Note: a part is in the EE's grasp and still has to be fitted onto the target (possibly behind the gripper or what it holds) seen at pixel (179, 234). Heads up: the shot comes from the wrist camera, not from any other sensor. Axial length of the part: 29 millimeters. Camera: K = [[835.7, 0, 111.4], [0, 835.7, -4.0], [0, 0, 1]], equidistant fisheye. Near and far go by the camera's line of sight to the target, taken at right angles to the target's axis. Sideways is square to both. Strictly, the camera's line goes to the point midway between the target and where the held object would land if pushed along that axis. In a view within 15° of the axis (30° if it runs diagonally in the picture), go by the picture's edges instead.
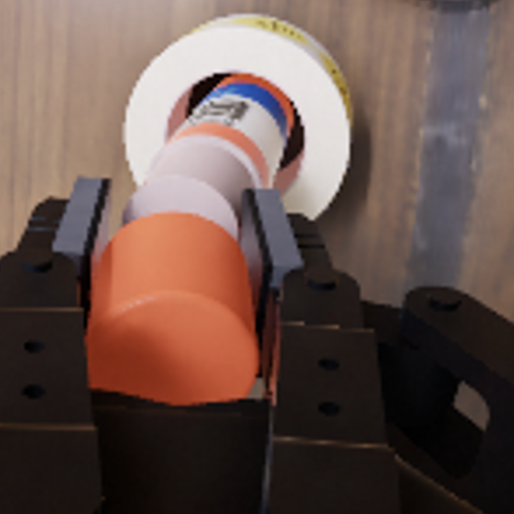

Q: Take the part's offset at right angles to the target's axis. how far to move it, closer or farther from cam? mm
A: closer, 1.6 mm
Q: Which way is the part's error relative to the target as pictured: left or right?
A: Right
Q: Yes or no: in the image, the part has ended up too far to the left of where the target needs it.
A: No
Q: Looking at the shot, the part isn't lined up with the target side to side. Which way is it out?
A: Right
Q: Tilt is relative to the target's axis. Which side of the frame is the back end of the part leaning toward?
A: Right
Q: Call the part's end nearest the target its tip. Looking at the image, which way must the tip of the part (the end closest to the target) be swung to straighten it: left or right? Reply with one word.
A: right
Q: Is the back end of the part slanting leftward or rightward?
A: It slants rightward.
